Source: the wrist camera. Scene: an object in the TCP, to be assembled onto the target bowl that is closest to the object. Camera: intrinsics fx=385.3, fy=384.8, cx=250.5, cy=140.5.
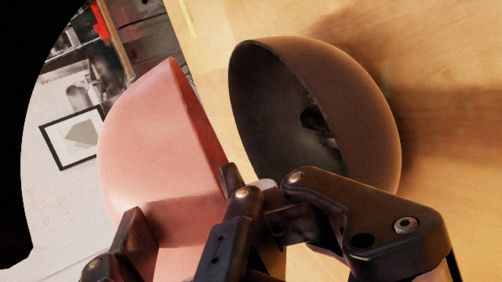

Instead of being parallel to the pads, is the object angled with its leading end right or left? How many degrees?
Right, 88 degrees
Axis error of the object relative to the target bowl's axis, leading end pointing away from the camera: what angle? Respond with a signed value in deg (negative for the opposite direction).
-16
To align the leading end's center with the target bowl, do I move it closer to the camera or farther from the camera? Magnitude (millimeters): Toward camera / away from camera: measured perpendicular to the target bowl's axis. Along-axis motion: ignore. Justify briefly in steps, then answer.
Leading end at (229, 176), target bowl at (280, 152)
Gap along the axis ≈ 47.2 mm
Pushed straight on, it lands at (289, 148)
Its miss has a component of 10.2 px closer to the camera
Scale that way ≈ 0.51 px/mm
Offset = 10.2 / 0.51 = 20.0 mm
Answer: Farther, 20.0 mm
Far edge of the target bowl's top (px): (251, 166)
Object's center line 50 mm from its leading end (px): (160, 208)
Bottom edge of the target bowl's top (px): (330, 258)
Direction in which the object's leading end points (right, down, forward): [0.91, -0.41, 0.03]
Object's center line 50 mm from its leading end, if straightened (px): (158, 210)
